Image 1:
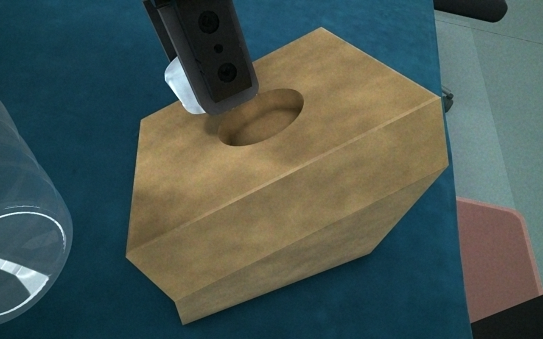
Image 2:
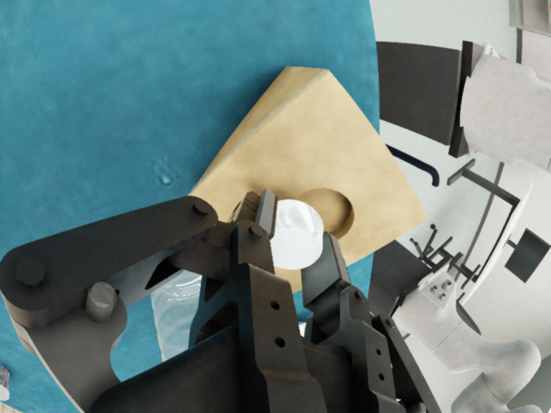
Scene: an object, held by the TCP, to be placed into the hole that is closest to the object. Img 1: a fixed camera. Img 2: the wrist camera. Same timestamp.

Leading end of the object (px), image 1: [219, 88]
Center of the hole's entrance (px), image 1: [259, 115]
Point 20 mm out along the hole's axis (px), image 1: [237, 71]
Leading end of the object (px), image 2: [291, 225]
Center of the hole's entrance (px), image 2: [320, 218]
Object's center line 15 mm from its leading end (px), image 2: [287, 246]
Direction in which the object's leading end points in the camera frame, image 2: [0.18, -0.57, 0.80]
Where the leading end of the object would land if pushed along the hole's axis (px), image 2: [292, 211]
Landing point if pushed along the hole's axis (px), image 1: [233, 113]
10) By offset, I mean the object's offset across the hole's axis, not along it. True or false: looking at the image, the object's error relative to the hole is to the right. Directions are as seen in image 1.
False
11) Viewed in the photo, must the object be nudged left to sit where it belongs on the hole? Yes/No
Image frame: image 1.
No
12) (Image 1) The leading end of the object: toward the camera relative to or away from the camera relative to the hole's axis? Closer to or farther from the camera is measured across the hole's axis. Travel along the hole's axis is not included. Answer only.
Away
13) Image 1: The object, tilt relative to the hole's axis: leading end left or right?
Right
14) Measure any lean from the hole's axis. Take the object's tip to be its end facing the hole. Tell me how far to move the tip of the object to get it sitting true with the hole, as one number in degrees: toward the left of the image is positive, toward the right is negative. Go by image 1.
5°
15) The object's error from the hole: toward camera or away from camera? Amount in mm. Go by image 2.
Toward camera, 3.8 mm.
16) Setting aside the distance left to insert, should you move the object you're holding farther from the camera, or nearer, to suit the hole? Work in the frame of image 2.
Farther
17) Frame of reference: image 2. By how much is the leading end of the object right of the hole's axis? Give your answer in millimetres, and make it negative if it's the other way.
-15.4
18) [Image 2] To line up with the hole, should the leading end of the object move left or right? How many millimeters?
Right, 15.4 mm
